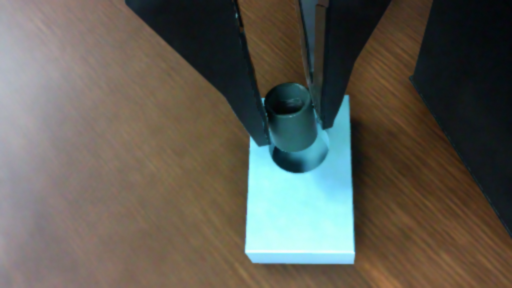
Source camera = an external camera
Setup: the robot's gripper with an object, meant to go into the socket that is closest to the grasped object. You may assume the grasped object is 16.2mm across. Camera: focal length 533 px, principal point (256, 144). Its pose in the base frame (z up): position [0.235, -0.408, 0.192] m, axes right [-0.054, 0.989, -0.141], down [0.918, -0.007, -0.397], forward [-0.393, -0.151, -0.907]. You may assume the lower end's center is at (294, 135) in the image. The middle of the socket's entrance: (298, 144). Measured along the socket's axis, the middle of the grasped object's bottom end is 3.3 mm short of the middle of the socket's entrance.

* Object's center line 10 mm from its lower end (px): (291, 116)
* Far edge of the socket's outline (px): (293, 117)
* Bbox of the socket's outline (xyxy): [268, 117, 329, 173]
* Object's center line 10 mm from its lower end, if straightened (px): (292, 122)
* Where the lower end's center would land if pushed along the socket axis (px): (295, 138)

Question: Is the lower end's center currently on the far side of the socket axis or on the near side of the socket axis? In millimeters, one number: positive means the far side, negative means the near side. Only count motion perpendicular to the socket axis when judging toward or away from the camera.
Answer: 2

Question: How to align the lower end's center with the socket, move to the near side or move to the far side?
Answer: Near side

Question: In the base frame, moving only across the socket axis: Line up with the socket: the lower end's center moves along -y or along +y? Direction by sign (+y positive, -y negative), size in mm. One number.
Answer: 1

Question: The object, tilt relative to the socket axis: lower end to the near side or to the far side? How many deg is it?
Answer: 15.2 deg to the near side

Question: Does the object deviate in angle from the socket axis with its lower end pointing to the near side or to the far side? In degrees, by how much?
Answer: 15.2 deg to the near side

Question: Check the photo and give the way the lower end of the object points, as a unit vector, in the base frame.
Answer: [0.25, 0.06, -0.96]

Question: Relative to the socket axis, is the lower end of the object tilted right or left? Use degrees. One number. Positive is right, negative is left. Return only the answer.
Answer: 0.9

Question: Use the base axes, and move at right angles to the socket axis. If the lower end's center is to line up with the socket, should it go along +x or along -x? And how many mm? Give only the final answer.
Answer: 2 mm +x
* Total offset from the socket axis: 3 mm
